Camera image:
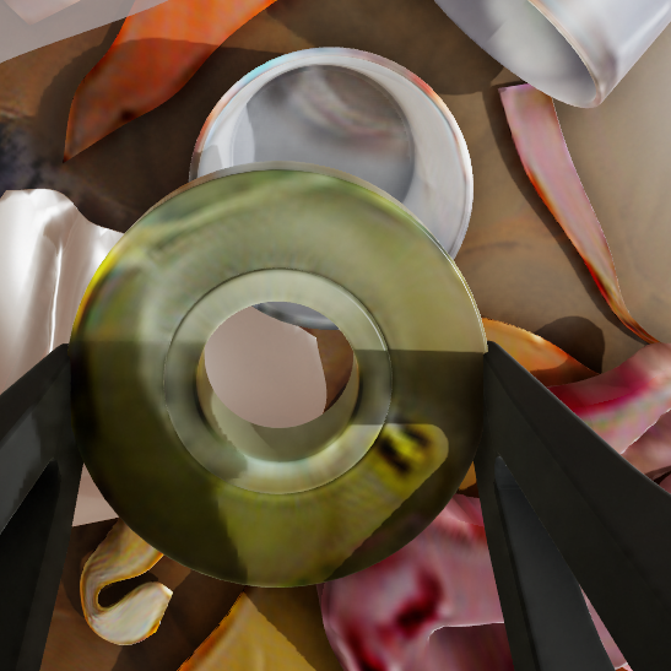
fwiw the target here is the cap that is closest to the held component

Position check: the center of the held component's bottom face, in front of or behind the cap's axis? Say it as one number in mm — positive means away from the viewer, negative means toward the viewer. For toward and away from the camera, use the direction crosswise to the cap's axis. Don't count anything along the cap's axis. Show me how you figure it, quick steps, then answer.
Leading end at (279, 353), cap at (330, 190)
Gap along the axis ≈ 3.8 mm
Pushed straight on, it lands at (279, 343)
Its miss has a component of 150.4 px away from the viewer
Scale that way ≈ 6.46 px/mm
Offset = 150.4 / 6.46 = 23.3 mm
Final answer: 23.3
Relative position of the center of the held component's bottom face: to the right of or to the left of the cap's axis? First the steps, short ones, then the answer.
Leading end at (279, 353), cap at (330, 190)
Gap along the axis ≈ 3.8 mm
Pushed straight on, it lands at (279, 343)
Its miss has a component of 58.3 px to the left
Scale that way ≈ 6.54 px/mm
Offset = 58.3 / 6.54 = 8.9 mm
Final answer: left
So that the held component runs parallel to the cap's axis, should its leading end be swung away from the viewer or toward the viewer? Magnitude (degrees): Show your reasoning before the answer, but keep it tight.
If it were straight, the held component would be seen about 23° from end-on
It's seen about 22° from end-on
Its tail end leans 23 - 22 = 1° toward the viewer, so its leading end points away from the viewer
Final answer: 1 degree toward
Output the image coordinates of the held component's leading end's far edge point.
(288, 542)
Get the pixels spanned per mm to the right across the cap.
6.6
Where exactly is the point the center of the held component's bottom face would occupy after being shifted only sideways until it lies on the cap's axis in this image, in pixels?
(332, 195)
